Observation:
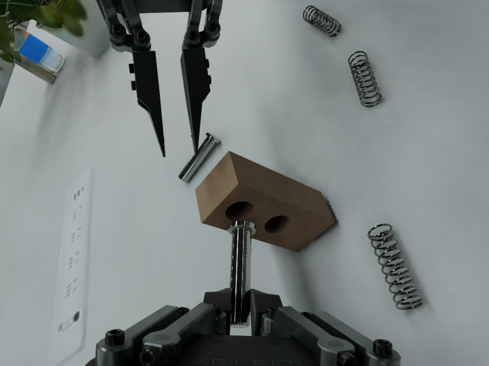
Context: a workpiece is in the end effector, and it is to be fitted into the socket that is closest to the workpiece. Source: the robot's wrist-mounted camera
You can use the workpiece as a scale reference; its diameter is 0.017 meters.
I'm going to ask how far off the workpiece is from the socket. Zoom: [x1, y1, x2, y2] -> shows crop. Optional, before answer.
[170, 160, 330, 320]
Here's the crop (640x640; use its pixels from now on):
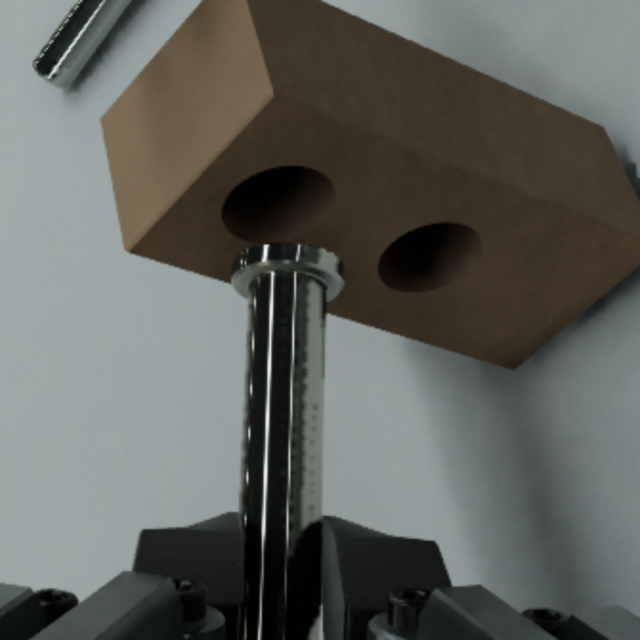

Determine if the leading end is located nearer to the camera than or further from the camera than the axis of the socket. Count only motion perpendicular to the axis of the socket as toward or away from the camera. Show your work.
Leading end at x=288, y=264, socket at x=279, y=205
Gap along the axis ≈ 10.1 mm
Pushed straight in, it lands at x=274, y=214
Its miss has a component of 7.2 px further from the camera
Scale that way ≈ 4.06 px/mm
Offset = 7.2 / 4.06 = 1.8 mm
Final answer: Further

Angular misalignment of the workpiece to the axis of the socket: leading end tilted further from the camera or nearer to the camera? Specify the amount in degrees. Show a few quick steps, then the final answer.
If it were straight, the workpiece would be seen about 53° from end-on
It's seen about 65° from end-on
Its rear end leans 65 - 53 = 12° further from the camera, so its leading end points nearer to the camera
Final answer: Nearer, 12 degrees

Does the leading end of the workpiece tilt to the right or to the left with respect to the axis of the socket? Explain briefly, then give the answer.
Leading end at x=288, y=264
50 mm back along its center line: x=277, y=602
If it were straight, that would be at x=369, y=563
The difference has a component of 101.1 px to the left
At about 7.56 px/mm, that's 101.1 / 7.56 = 13.4 mm
Its rear end leans asin(13.4 / 50) = 16° that way, so its leading end points to the right
Final answer: Right

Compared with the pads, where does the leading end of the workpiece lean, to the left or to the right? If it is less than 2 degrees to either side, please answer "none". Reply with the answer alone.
none

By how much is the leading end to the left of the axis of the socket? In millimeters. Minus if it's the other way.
1.1

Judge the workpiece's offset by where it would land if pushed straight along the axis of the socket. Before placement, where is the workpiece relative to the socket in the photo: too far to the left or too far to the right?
It's too far to the left.

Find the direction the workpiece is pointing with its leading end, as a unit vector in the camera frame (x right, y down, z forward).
[0.03, -0.86, 0.51]
